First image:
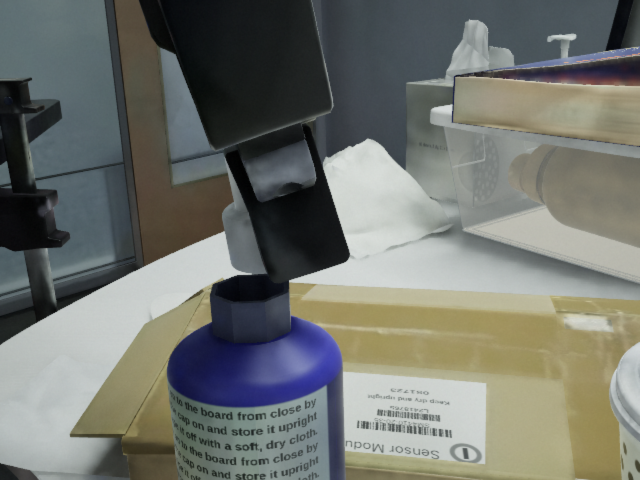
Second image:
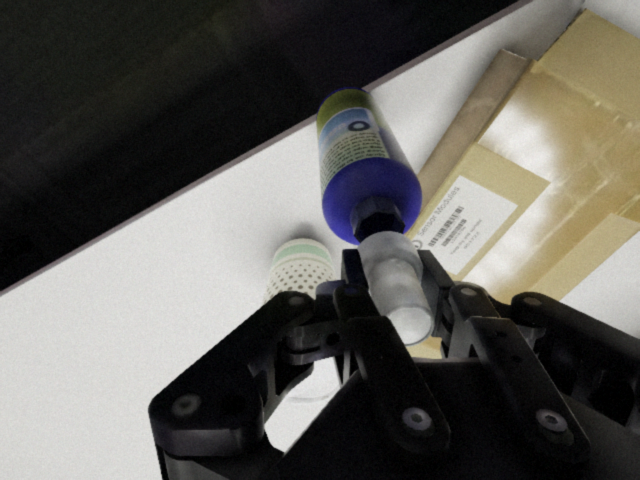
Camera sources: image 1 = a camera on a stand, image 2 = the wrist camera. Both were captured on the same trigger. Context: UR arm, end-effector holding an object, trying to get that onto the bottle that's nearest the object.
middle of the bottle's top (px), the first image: (250, 287)
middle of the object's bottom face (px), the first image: (281, 253)
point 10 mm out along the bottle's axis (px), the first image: (247, 254)
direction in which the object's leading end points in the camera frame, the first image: [0.18, 0.92, 0.35]
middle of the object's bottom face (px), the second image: (384, 259)
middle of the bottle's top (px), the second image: (379, 230)
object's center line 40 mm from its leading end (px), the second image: (404, 316)
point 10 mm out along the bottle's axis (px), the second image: (383, 243)
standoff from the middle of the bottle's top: 9 mm
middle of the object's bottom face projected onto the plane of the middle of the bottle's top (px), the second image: (381, 247)
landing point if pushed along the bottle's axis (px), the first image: (282, 281)
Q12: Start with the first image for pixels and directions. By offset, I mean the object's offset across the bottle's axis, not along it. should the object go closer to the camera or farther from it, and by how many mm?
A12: closer to the camera, 3 mm
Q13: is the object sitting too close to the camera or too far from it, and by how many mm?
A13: too far from the camera, 3 mm
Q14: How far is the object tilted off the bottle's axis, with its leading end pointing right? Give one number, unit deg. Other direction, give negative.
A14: 8
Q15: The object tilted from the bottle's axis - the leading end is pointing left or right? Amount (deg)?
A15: right, 8°
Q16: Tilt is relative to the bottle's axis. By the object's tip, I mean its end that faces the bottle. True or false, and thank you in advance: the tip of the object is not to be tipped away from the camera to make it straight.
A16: True
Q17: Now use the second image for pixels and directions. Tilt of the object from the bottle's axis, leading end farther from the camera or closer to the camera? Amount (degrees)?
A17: farther, 8°
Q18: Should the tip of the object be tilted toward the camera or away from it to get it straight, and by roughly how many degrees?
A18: Toward the camera, 8°
